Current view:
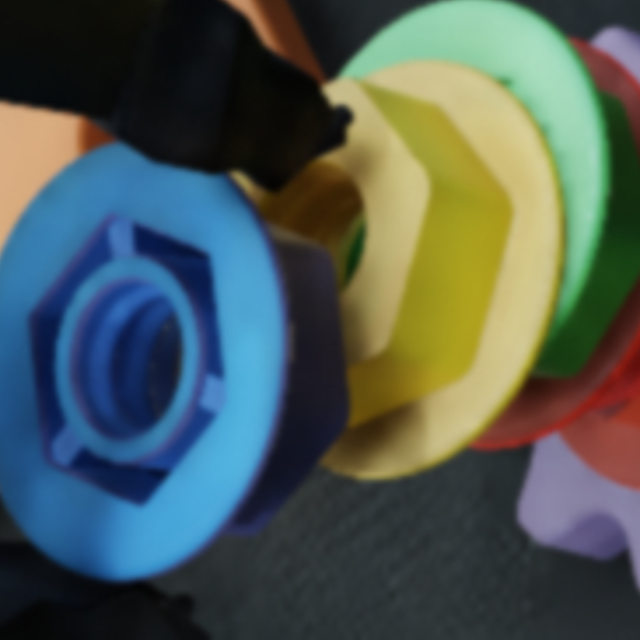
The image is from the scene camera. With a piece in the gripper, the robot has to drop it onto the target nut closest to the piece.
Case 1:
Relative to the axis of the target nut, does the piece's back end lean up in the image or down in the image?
down
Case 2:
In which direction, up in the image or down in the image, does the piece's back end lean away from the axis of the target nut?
down
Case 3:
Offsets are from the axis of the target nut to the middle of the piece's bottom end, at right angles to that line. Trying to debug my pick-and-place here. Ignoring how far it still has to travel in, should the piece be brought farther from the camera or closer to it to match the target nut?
Closer
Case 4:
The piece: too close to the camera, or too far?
Too far
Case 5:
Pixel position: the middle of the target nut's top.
(304, 239)
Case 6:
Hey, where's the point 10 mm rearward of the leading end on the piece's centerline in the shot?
(145, 360)
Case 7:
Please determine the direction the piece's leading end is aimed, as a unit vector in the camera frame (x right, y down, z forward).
[0.66, 0.12, 0.74]
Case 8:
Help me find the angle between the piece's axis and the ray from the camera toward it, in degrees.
45
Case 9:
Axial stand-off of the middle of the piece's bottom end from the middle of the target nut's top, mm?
1.5 mm
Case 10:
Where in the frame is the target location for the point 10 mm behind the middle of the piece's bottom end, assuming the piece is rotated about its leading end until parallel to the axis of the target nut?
(149, 345)
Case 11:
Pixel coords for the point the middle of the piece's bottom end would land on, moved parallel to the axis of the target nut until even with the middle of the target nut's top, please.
(249, 373)
